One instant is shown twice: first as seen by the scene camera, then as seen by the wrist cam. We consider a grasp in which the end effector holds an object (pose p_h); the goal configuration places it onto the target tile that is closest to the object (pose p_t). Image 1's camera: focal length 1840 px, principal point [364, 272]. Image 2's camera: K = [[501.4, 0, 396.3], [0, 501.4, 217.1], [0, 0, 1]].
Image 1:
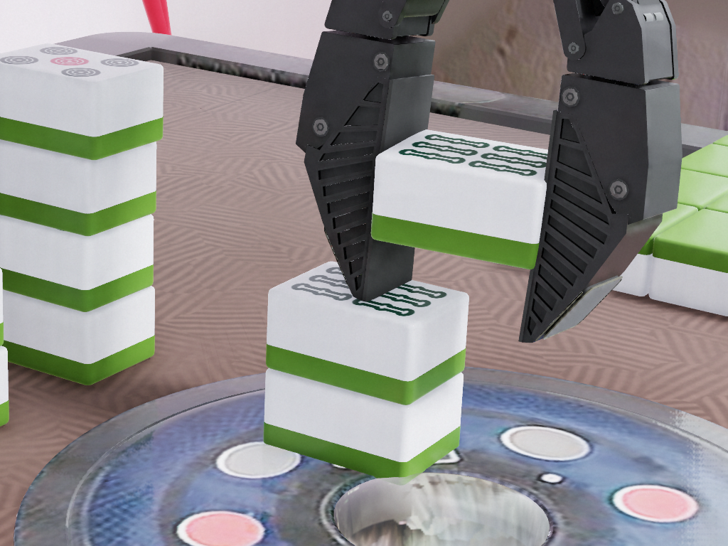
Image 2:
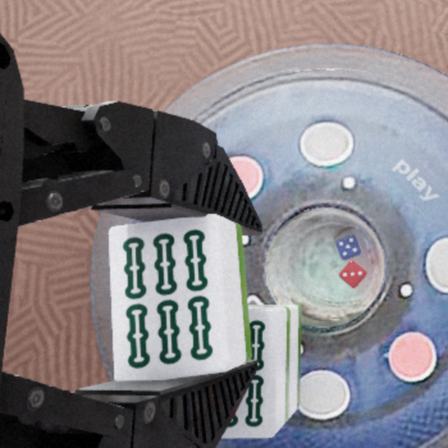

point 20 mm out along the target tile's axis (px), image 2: [211, 382]
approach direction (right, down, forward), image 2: [0.01, 0.14, 0.99]
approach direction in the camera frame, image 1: [-0.05, 0.95, 0.32]
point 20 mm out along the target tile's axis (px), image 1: [372, 225]
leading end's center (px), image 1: [473, 239]
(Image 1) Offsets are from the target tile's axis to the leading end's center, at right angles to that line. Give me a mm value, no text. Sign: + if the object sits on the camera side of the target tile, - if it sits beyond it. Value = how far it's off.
8.9
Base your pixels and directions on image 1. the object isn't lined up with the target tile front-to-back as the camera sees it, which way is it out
forward, toward the camera
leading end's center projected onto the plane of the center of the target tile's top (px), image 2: [218, 296]
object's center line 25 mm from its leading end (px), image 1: [479, 154]
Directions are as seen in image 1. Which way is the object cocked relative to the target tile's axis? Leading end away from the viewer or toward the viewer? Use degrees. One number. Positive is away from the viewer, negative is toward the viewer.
1
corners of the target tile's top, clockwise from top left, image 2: [188, 308], [277, 308], [274, 439], [181, 440]
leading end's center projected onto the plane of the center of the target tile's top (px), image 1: [468, 306]
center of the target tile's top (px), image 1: [369, 290]
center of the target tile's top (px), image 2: [230, 373]
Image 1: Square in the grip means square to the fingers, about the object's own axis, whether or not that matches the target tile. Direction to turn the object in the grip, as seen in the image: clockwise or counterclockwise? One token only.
clockwise
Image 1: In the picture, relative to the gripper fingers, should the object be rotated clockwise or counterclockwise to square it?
It should be rotated clockwise.
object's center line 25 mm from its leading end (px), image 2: [166, 297]
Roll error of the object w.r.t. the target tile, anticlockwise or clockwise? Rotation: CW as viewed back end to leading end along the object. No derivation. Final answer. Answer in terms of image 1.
anticlockwise
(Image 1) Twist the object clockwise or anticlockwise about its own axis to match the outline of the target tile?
clockwise
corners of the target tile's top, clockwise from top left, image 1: [264, 288], [329, 258], [472, 292], [412, 325]
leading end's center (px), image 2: [198, 297]
